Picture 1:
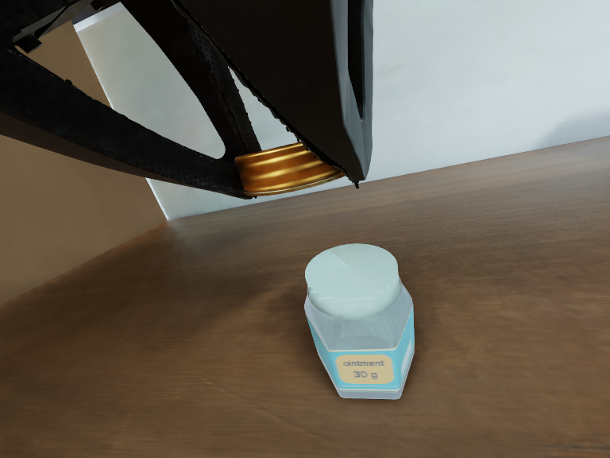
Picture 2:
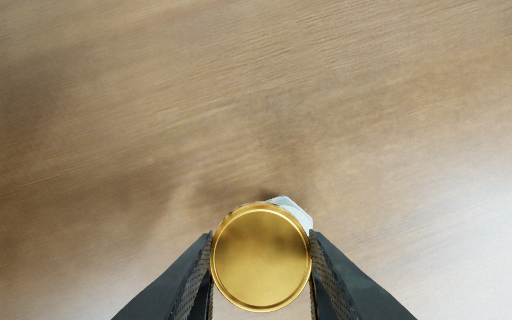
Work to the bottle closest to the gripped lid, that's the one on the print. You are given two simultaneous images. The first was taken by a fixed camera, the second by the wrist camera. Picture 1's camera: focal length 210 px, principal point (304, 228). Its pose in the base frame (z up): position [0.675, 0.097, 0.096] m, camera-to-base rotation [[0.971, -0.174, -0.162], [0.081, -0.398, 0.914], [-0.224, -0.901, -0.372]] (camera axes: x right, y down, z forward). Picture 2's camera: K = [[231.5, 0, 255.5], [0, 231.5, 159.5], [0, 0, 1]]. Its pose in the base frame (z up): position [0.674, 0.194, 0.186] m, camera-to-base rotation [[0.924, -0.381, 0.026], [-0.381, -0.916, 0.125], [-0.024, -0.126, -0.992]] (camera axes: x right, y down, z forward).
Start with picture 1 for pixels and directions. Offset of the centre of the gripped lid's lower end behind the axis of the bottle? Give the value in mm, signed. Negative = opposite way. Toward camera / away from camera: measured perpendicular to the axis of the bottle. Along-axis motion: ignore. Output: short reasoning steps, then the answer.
Leading end at (300, 178), bottle at (348, 265)
Gap along the axis ≈ 34.9 mm
Pushed straight on, it lands at (319, 261)
Its miss has a component of 9.2 px away from the viewer
Scale that way ≈ 1.38 px/mm
Offset = 9.2 / 1.38 = 6.7 mm
So: 6.7

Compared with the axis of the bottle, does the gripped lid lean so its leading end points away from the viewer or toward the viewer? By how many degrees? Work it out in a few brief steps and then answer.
If it were straight, the gripped lid would be seen about 82° from end-on
It's seen about 81° from end-on
Its tail end leans 82 - 81 = 1° toward the viewer, so its leading end points away from the viewer
So: away, 1°

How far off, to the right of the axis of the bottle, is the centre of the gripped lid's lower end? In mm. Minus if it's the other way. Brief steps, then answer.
Leading end at (300, 178), bottle at (348, 265)
Gap along the axis ≈ 34.9 mm
Pushed straight on, it lands at (319, 261)
Its miss has a component of 27.7 px to the left
Scale that way ≈ 2.53 px/mm
Offset = 27.7 / 2.53 = 10.9 mm
So: -10.9

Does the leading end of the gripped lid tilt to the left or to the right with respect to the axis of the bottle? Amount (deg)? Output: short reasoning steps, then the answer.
Leading end at (300, 178)
10 mm back along its center line: (293, 148)
If it were straight, that would be at (293, 148)
The difference has a component of 0.3 px to the right
At about 2.98 px/mm, that's 0.3 / 2.98 = 0.1 mm
Its tail end leans asin(0.1 / 10) = 1° that way, so its leading end points to the left
So: left, 1°

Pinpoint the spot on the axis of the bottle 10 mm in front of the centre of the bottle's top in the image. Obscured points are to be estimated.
(344, 242)

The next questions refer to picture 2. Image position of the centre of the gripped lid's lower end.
(260, 249)

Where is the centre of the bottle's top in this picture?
(283, 235)

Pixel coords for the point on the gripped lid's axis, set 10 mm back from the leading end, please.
(260, 256)

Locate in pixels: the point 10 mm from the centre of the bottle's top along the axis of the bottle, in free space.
(284, 239)

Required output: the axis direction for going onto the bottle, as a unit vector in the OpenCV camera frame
[0.02, 0.13, 0.99]

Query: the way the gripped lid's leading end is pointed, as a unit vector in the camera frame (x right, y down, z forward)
[0.01, 0.12, 0.99]

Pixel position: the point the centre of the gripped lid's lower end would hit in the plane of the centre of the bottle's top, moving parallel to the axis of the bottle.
(260, 233)

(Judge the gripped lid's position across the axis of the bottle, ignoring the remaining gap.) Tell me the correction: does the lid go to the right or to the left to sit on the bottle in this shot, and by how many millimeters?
To the right, 12.8 millimeters

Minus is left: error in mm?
-12.8 mm
